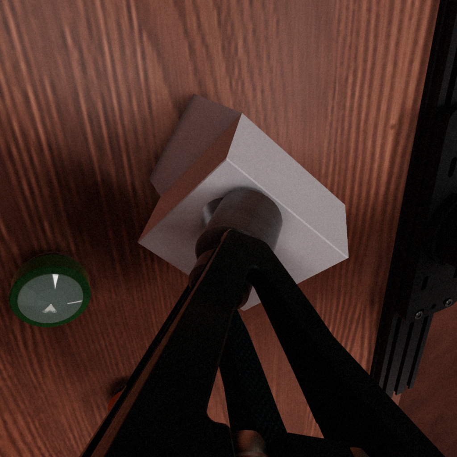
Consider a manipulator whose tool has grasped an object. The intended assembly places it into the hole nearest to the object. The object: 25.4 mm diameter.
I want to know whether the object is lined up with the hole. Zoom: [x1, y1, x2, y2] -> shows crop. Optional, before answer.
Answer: [140, 100, 350, 310]
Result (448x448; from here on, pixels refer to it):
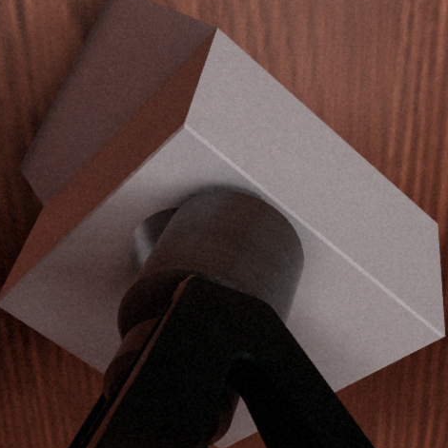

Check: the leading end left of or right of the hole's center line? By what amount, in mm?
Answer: 6.4 mm right

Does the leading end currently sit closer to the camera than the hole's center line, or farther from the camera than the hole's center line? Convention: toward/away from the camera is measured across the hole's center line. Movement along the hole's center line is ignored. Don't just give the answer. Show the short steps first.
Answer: Leading end at [234, 251], hole at [196, 261]
Gap along the axis ≈ 5.8 mm
Pushed straight in, it lands at [238, 231]
Its miss has a component of 38.8 px closer to the camera
Scale that way ≈ 3.88 px/mm
Offset = 38.8 / 3.88 = 10.0 mm
So: Closer

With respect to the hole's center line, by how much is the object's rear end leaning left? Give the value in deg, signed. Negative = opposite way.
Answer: 7

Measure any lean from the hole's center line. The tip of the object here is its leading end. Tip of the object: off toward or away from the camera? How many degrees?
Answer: Away, 7°

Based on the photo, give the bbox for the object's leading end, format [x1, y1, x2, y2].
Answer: [167, 188, 304, 308]

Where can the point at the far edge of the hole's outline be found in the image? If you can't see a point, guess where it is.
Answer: [186, 306]

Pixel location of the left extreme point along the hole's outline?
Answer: [129, 245]

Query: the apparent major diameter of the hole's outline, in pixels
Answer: 138

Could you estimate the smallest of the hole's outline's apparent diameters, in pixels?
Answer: 99

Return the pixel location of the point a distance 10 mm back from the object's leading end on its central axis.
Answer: [220, 283]

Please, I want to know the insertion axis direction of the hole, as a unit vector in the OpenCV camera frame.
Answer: [0.18, -0.68, 0.71]

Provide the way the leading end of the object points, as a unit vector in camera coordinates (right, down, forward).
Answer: [0.28, -0.55, 0.78]

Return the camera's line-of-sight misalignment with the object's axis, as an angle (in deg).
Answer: 36
